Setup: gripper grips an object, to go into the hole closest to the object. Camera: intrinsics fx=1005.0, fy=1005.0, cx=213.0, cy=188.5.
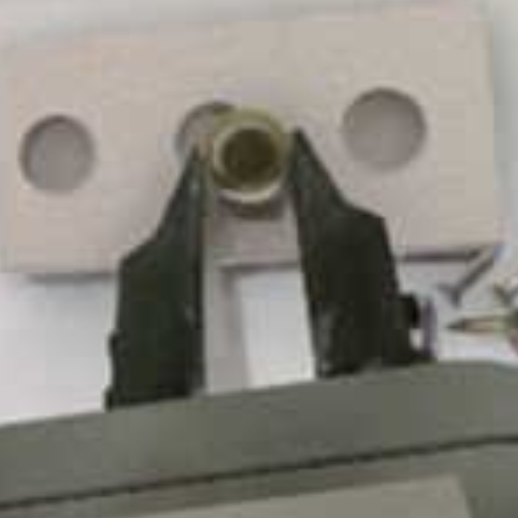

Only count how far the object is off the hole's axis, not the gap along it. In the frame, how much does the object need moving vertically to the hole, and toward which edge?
5.5 mm, toward the top edge
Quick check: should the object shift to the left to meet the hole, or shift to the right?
It should shift to the left.
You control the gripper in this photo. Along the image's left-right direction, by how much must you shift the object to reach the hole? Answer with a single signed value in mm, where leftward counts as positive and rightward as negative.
+8.6 mm
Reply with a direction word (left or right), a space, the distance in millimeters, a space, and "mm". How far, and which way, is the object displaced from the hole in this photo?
right 8.6 mm
